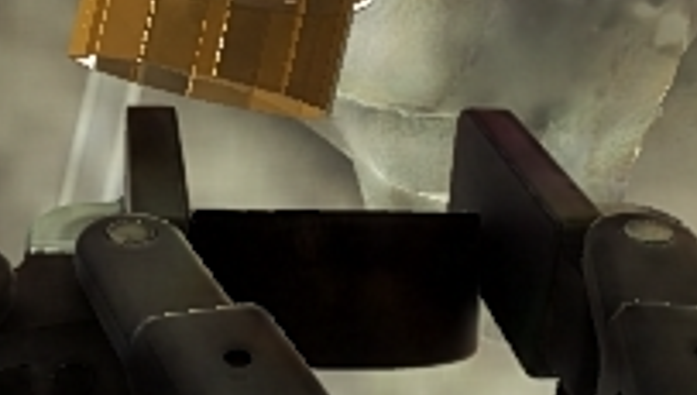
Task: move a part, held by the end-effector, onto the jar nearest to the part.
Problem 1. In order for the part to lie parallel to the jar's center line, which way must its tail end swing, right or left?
left
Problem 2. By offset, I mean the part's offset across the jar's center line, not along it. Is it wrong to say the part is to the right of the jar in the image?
No
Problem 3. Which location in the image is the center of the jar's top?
(199,88)
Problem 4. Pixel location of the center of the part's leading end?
(318,210)
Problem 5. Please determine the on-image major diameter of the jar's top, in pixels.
267 px
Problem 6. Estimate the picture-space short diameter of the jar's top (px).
27 px
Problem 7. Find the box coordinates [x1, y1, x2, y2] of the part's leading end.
[164, 208, 479, 213]
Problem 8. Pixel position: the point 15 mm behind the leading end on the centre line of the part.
(318,316)
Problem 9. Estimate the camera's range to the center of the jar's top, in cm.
16.9 cm
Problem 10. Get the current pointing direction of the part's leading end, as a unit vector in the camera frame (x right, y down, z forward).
[0.01, -1.00, 0.05]
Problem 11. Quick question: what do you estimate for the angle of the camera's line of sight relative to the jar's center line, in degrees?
84°
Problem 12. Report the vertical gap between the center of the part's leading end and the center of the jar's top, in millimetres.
13 mm
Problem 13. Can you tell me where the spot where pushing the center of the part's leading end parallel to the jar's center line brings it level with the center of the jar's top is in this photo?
(338,119)
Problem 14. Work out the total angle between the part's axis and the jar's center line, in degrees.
12°
